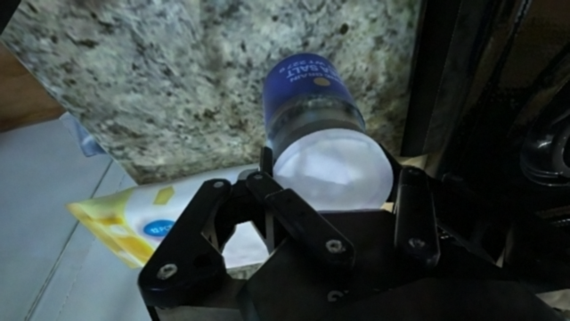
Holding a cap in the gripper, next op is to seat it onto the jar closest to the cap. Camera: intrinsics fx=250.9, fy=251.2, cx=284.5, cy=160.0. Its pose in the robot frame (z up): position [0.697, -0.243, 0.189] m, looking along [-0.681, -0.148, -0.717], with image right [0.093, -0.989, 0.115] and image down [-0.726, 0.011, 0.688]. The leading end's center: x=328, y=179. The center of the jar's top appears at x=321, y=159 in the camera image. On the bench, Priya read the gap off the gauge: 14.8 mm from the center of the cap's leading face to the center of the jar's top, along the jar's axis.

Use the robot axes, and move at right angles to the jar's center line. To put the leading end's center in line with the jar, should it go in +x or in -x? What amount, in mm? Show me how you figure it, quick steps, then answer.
Move right ≈ -0.1 mm, along [0.40, -0.92, 0.00]
Move away from the camera ≈ -2.9 mm, along [-0.92, -0.40, 0.00]
x: -0.1 × 0.4 + -2.9 × -0.92 = 2.6 mm
So: +x, 2.6 mm
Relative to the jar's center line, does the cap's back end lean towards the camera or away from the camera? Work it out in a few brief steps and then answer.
If it were straight, the cap would be seen about 51° from end-on
It's seen about 41° from end-on
Its back end leans 51 - 41 = 10° towards the camera, so its leading end points away from the camera
So: Towards
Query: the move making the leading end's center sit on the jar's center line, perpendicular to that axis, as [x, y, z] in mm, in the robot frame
[2.6, 1.3, 0.0]
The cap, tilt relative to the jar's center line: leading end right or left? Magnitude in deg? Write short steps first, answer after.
Leading end at x=328, y=179
10 mm back along its center line: x=331, y=191
If it were straight, that would be at x=332, y=193
The difference has a component of 0.2 px left
At about 1.86 px/mm, that's 0.2 / 1.86 = 0.1 mm
Its back end leans asin(0.1 / 10) = 1° that way, so its leading end points right
So: Right, 1 degree
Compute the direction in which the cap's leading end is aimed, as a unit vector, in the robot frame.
[-0.16, -0.08, -0.98]
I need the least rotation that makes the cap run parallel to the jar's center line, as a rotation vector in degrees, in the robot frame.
[5, -9, 0]
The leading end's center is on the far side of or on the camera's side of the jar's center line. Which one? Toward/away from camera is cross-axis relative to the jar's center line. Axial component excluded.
Far side
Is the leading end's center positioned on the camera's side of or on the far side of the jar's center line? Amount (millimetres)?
Far side, 2.9 mm
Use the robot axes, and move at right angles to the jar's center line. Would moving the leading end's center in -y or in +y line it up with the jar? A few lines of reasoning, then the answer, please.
Move right ≈ -0.1 mm, along [0.40, -0.92, 0.00]
Move away from the camera ≈ -2.9 mm, along [-0.92, -0.40, 0.00]
y: -0.1 × -0.92 + -2.9 × -0.4 = 1.3 mm
So: +y
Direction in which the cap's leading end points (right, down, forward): [-0.05, -0.56, 0.82]
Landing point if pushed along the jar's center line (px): x=322, y=162
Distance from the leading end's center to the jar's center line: 2.9 mm
